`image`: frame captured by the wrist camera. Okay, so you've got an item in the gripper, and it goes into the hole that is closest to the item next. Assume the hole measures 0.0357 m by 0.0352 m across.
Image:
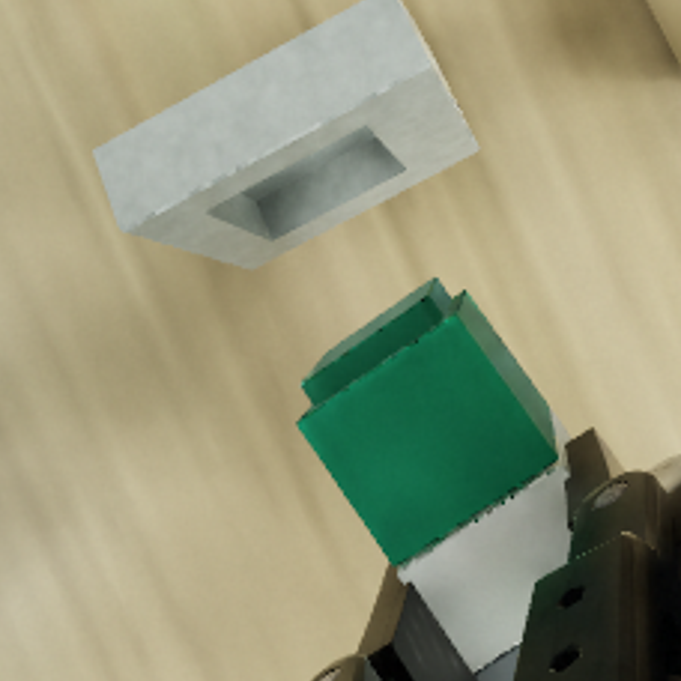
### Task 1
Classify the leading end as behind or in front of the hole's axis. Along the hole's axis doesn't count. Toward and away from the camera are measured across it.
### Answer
In front

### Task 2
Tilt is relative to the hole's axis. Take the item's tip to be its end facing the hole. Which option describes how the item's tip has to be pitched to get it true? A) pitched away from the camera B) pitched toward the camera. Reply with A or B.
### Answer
A

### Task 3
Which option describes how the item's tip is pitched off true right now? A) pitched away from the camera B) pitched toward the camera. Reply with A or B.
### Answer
B

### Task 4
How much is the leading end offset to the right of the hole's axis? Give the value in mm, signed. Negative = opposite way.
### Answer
0

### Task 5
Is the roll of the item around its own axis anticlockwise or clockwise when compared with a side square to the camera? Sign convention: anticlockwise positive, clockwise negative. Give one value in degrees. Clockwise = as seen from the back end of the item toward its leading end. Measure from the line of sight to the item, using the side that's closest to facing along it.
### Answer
14

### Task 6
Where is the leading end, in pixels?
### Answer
[371, 326]

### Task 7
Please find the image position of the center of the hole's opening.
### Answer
[313, 189]

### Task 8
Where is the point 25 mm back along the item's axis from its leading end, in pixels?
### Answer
[453, 444]

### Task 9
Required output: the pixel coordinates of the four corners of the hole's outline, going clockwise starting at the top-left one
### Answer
[201, 213], [365, 125], [408, 169], [272, 241]

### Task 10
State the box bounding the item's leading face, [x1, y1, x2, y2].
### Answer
[293, 273, 438, 388]

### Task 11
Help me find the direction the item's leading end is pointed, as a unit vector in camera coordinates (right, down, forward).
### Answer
[-0.58, -0.81, 0.09]

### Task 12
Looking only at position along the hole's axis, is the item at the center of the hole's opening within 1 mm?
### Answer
No

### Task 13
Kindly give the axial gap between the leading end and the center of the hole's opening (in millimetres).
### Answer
33

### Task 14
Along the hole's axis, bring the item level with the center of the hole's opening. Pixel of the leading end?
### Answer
[302, 167]

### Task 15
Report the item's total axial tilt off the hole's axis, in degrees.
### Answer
18
